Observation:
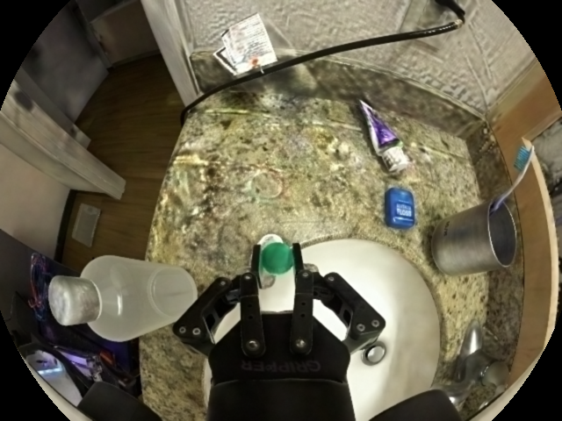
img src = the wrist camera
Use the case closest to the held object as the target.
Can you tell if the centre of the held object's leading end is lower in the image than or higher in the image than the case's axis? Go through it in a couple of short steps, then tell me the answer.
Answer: Leading end at x=277, y=259, case at x=271, y=246
Gap along the axis ≈ 19.8 mm
Pushed straight on, it lands at x=277, y=260
Its miss has a component of 14.2 px down in the image
Scale that way ≈ 0.93 px/mm
Offset = 14.2 / 0.93 = 15.3 mm
Answer: lower
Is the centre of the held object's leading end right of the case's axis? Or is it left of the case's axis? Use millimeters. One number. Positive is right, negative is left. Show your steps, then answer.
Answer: Leading end at x=277, y=259, case at x=271, y=246
Gap along the axis ≈ 19.8 mm
Pushed straight on, it lands at x=277, y=260
Its miss has a component of 5.8 px right
Scale that way ≈ 0.94 px/mm
Offset = 5.8 / 0.94 = 6.2 mm
Answer: 6.2
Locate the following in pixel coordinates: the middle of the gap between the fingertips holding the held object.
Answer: x=276, y=251
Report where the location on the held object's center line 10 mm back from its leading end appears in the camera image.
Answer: x=277, y=257
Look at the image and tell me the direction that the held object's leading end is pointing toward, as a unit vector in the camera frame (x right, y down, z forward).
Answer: [-0.01, 0.43, 0.90]
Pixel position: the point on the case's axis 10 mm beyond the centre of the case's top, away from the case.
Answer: x=271, y=245
